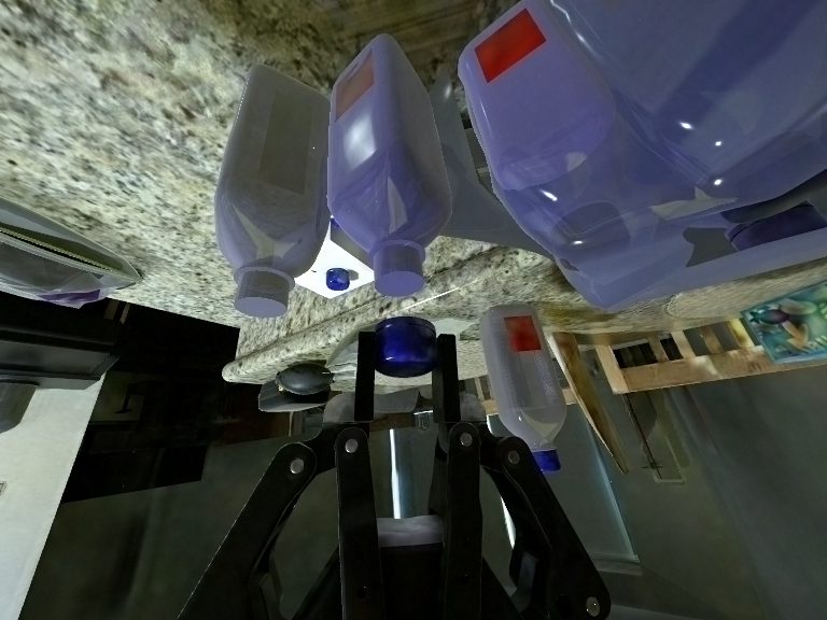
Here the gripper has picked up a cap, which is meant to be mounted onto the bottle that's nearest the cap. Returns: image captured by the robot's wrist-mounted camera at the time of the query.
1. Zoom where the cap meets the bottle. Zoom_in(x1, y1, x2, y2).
zoom_in(310, 220, 490, 400)
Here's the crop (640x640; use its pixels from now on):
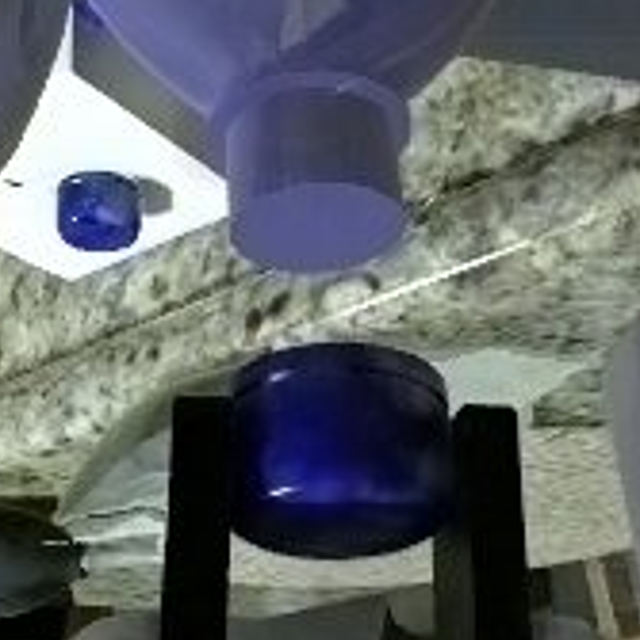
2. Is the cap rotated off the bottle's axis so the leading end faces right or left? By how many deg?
Right, 4 deg
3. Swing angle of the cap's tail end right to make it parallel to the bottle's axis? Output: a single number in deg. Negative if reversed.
4
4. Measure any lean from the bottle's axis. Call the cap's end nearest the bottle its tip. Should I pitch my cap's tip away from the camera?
No.
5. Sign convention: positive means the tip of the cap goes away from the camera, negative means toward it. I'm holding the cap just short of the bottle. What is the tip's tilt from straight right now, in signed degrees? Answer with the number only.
7
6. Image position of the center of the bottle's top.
(318, 232)
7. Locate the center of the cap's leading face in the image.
(336, 397)
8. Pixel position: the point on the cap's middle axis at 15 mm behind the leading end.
(338, 499)
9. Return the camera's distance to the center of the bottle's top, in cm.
14.3 cm
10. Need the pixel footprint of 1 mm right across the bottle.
6.8
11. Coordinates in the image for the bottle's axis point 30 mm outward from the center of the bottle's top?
(336, 425)
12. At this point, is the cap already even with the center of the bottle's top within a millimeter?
No
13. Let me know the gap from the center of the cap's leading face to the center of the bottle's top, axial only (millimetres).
25 mm
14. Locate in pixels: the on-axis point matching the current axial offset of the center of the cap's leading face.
(333, 391)
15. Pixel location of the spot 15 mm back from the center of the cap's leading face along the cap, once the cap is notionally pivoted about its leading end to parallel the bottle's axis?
(346, 503)
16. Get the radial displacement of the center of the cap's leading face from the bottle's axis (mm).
2 mm
